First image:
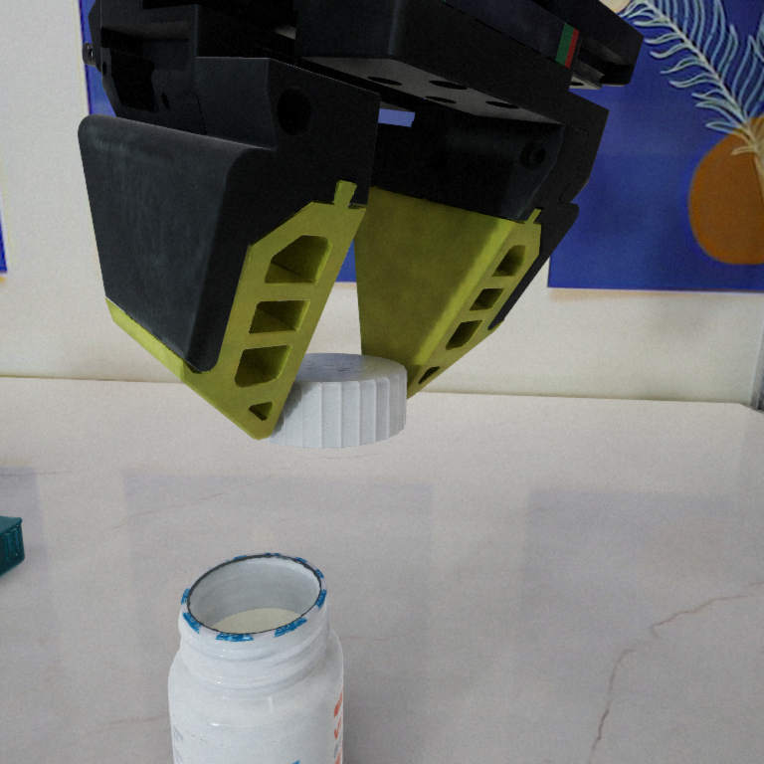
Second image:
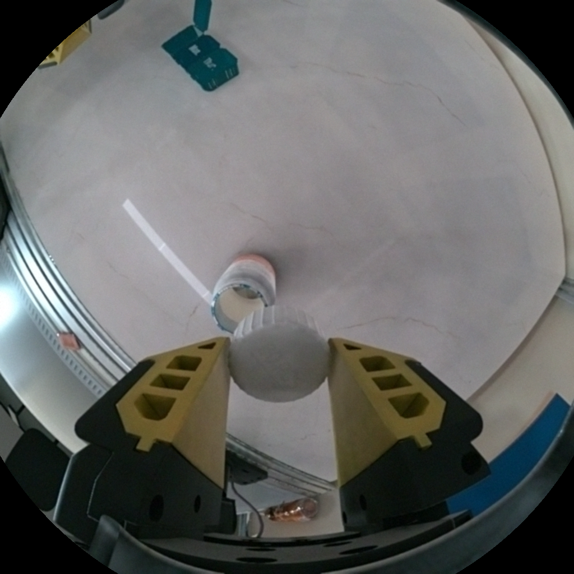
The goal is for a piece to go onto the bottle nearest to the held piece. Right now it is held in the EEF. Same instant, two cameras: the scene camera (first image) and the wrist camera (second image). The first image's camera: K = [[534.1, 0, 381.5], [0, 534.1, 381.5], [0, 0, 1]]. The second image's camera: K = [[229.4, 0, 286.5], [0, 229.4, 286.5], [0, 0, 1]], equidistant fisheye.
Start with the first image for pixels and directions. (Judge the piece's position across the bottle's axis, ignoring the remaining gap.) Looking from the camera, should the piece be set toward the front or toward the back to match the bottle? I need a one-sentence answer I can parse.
It should be set toward the front.

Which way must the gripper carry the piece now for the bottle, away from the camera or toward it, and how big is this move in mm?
Toward the camera, 14 mm.

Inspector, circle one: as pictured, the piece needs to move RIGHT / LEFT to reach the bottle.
Left

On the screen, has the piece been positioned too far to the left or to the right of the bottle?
It has been positioned too far to the right.
